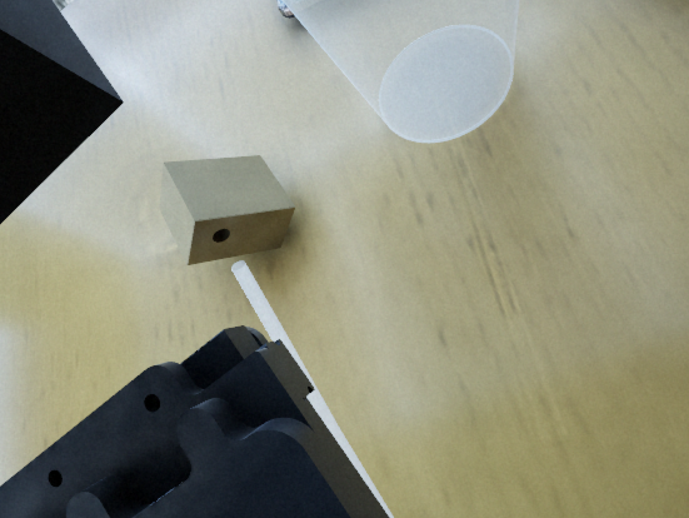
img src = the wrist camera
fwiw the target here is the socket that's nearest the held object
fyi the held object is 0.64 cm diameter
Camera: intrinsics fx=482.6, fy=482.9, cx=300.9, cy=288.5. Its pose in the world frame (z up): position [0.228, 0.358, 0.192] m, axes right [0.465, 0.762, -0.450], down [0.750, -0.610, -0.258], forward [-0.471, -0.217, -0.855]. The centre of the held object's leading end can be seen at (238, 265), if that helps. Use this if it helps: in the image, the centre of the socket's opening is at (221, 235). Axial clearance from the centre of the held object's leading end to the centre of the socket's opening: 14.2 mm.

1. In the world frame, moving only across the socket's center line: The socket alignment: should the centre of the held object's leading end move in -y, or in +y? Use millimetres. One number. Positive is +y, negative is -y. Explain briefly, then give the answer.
Move right ≈ 0.0 mm, along [0.00, 0.94, -0.34]
Move away from the camera ≈ -5.2 mm, along [0.00, -0.34, -0.94]
y: 0.0 × 0.94 + -5.2 × -0.34 = 1.8 mm
Answer: 1.8
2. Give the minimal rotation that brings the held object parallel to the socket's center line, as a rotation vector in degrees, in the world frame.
[0, -4, 1]
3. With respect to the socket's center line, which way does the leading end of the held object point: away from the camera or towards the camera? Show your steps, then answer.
If it were straight, the held object would be seen about 56° from end-on
It's seen about 60° from end-on
Its back end leans 60 - 56 = 4° away from the camera, so its leading end points towards the camera
Answer: towards
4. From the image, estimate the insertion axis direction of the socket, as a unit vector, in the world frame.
[-1.00, 0.00, 0.00]
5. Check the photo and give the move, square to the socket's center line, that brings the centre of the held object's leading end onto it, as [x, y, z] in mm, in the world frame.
[0.0, 1.8, 4.9]
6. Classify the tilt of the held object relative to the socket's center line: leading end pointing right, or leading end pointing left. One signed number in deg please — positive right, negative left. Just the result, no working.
-1
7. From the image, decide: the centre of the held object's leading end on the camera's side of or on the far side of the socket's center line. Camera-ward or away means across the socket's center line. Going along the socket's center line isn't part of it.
far side
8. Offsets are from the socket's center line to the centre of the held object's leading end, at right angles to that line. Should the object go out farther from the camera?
No
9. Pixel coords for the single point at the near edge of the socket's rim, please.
(218, 230)
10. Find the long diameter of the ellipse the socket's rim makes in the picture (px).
19 px
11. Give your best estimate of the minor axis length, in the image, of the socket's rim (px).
12 px
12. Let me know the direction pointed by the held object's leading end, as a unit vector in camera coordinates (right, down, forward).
[-0.49, -0.77, 0.40]
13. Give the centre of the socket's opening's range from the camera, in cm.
21.1 cm
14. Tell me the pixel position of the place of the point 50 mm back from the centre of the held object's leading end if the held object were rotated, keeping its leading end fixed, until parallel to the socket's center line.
(291, 362)
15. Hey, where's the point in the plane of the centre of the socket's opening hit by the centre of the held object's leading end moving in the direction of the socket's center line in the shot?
(225, 242)
